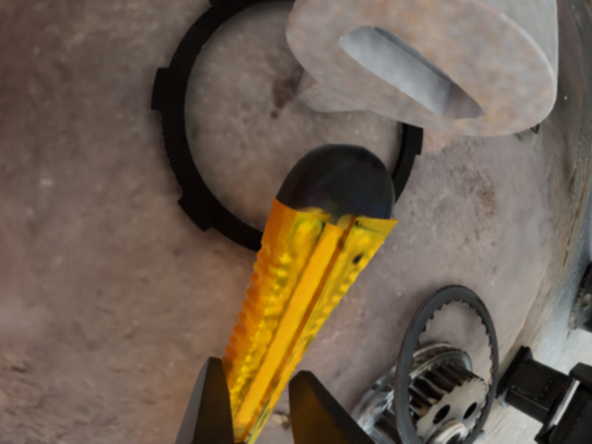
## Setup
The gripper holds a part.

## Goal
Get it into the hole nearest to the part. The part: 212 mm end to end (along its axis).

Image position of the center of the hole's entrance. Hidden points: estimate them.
(416, 79)
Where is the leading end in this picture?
(366, 150)
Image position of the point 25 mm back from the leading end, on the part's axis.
(333, 223)
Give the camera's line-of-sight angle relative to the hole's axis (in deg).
62
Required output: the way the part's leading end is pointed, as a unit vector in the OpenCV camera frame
[0.41, -0.91, -0.02]
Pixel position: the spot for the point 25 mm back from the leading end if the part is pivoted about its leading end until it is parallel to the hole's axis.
(341, 226)
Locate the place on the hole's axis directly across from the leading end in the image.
(401, 135)
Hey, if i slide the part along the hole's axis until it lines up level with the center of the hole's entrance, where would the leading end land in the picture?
(379, 105)
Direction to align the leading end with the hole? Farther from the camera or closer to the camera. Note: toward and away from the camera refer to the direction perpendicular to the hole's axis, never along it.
closer
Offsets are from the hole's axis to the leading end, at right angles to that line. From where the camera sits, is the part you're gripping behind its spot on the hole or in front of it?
Behind
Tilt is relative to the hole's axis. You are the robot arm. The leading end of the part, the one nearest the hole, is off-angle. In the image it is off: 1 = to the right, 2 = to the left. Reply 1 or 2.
1
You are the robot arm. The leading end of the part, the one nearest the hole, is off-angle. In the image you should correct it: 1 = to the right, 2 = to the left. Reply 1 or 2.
2
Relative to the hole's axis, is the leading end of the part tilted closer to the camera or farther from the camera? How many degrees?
1 degree closer
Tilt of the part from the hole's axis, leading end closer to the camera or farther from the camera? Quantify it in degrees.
1 degree closer
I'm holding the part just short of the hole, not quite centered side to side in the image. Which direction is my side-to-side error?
Leftward.
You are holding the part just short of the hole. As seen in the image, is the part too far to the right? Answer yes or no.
No
